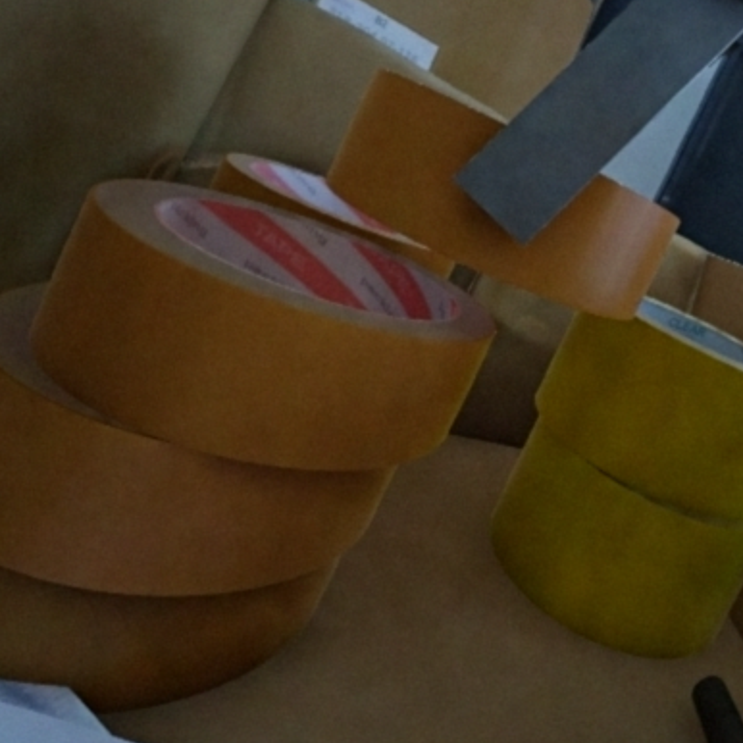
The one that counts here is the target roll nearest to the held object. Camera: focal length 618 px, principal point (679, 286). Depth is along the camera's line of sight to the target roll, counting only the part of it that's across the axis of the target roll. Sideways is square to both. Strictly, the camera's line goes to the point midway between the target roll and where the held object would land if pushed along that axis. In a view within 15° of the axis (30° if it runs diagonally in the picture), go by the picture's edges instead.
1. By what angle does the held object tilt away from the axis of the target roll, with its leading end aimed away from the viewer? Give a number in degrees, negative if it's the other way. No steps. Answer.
0
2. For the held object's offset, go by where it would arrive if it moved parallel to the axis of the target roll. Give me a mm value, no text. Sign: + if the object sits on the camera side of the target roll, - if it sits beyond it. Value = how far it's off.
-14
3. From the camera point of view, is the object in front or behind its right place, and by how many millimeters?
Behind, 14 mm
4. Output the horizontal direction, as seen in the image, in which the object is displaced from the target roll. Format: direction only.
right
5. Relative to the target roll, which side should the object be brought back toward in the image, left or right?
Left
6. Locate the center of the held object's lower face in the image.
(492, 251)
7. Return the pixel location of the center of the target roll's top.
(326, 259)
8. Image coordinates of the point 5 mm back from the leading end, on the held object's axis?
(499, 237)
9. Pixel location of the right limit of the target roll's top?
(497, 325)
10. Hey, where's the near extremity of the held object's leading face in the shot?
(500, 282)
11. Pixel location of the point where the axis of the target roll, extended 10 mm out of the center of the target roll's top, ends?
(341, 227)
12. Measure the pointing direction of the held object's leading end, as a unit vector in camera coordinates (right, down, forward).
[-0.44, 0.90, 0.05]
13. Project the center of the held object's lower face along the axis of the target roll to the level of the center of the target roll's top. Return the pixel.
(467, 303)
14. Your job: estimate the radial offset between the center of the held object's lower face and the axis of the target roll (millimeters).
43 mm
